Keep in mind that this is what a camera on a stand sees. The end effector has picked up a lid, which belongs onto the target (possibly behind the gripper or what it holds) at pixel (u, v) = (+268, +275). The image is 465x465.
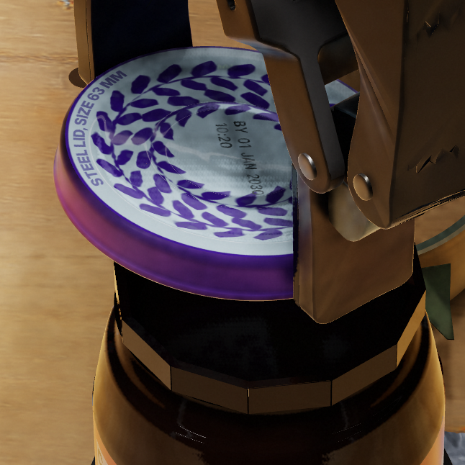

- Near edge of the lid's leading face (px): [232, 301]
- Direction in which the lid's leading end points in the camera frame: [-0.10, 0.75, 0.66]
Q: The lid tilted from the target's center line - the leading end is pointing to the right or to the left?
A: Left
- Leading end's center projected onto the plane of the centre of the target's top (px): [231, 275]
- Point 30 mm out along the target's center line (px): [267, 160]
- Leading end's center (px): [229, 186]
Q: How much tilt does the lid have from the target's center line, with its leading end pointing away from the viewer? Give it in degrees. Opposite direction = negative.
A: -5
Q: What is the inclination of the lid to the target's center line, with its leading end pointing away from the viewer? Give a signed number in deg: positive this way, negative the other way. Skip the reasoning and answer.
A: -5
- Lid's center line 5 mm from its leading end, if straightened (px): [229, 166]
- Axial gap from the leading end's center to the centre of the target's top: 23.6 mm
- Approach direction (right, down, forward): [0.04, 0.69, 0.72]
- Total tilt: 9°
